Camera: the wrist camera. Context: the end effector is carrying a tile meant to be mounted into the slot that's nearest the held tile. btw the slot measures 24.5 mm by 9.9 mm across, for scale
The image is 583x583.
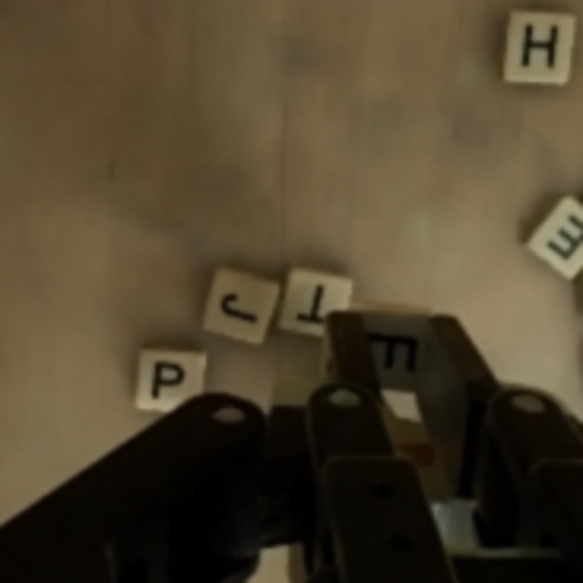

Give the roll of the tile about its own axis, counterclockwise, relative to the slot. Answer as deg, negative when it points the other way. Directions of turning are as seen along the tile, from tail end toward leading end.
-12
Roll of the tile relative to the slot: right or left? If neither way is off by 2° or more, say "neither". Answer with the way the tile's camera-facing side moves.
Left
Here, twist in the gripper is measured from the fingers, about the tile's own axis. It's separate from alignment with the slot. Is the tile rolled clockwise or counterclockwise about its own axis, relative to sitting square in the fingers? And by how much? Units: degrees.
9° clockwise
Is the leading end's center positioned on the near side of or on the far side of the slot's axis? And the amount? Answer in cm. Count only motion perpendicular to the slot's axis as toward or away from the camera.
0.4 cm to the far side
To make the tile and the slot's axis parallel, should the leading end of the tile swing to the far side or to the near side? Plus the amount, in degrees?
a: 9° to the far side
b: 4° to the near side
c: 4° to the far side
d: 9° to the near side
b
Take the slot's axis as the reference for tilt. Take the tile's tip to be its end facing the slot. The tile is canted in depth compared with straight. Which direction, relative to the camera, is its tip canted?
Away from the camera
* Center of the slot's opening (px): [386, 453]
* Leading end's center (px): [384, 387]
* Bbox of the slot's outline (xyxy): [328, 442, 447, 465]
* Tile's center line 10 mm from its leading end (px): [388, 345]
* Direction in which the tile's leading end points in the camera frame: [-0.05, 0.96, 0.27]
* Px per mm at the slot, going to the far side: 2.1
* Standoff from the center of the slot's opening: 1.4 cm
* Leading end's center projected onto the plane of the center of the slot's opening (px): [379, 445]
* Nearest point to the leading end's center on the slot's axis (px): [391, 394]
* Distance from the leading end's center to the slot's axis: 0.4 cm
